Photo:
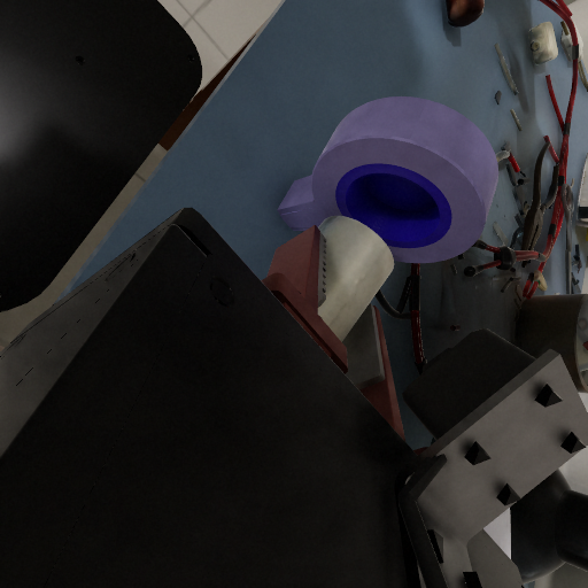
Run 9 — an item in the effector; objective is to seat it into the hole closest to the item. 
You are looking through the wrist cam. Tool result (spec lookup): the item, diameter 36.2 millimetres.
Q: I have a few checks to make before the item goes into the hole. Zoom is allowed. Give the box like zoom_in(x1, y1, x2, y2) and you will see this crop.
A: zoom_in(250, 80, 490, 320)
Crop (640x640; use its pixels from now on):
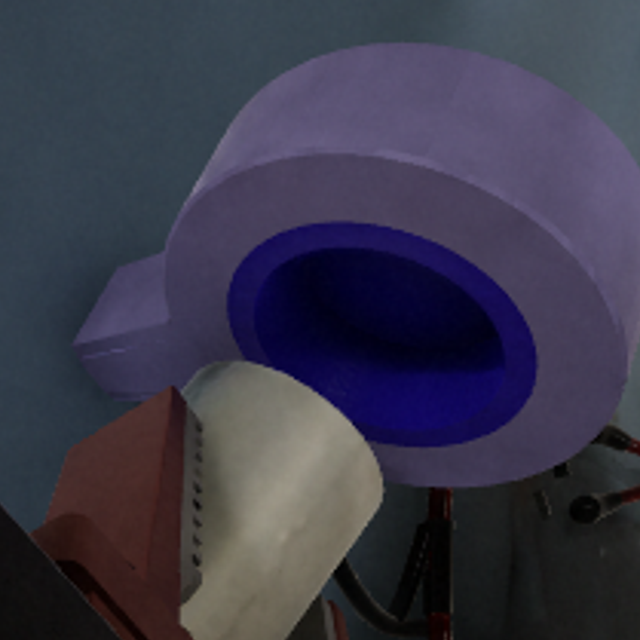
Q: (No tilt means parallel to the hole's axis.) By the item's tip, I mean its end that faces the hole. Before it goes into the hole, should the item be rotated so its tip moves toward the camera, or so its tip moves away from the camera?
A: It should be rotated so its tip moves away from the camera.
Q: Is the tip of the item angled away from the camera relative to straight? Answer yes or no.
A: no
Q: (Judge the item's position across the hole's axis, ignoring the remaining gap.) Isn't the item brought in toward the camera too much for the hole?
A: No
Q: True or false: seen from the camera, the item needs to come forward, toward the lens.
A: True
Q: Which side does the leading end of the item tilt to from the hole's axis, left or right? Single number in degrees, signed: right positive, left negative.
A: 11
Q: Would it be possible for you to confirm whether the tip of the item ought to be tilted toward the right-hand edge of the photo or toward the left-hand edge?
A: It ought to be tilted toward the left-hand edge.
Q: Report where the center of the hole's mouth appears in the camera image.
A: x=373, y=346
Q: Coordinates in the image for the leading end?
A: x=284, y=443
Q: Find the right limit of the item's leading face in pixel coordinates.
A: x=380, y=505
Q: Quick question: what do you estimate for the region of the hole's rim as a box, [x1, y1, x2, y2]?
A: [253, 247, 505, 430]
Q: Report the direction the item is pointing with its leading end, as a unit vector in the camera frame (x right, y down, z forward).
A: [0.59, -0.74, 0.32]
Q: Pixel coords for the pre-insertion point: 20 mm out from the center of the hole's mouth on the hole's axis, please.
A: x=326, y=452
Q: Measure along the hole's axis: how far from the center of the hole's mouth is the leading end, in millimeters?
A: 9 mm
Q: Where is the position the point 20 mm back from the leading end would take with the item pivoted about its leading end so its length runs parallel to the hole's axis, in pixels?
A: x=237, y=544
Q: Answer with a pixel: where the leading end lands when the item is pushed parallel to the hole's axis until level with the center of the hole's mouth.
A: x=304, y=400
